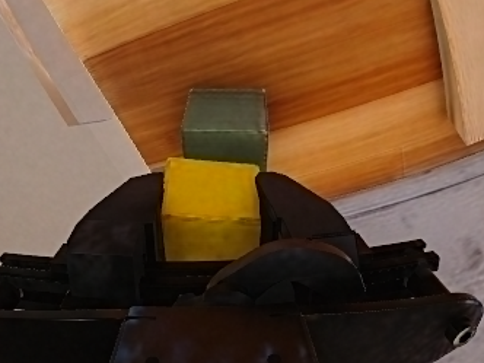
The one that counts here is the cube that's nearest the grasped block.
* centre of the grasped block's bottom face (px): x=207, y=197
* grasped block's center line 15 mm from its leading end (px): x=208, y=226
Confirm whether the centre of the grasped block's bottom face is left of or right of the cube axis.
left
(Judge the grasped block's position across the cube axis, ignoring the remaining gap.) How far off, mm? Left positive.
4.7 mm
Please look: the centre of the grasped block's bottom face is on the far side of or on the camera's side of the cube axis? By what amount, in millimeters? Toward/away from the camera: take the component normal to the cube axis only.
1.0 mm to the far side
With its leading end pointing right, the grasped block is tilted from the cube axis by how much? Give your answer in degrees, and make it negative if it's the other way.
-5
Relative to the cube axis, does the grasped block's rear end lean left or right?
right
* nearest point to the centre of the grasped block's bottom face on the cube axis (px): x=222, y=196
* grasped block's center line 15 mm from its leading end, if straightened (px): x=203, y=232
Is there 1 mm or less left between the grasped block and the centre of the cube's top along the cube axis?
no
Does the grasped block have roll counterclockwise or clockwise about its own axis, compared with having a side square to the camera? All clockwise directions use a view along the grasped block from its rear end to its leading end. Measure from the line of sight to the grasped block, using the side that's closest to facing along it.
clockwise
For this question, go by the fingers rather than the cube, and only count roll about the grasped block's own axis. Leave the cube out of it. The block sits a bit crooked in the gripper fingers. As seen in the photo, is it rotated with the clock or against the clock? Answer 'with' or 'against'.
with
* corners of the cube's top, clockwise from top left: x=179, y=130, x=269, y=131, x=265, y=194, x=185, y=192
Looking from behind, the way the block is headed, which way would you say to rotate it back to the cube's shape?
Counterclockwise.
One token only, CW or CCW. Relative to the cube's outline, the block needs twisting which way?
CCW
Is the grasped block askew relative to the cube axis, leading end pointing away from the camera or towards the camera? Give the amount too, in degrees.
9 degrees away
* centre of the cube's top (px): x=224, y=164
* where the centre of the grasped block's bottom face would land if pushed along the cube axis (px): x=211, y=165
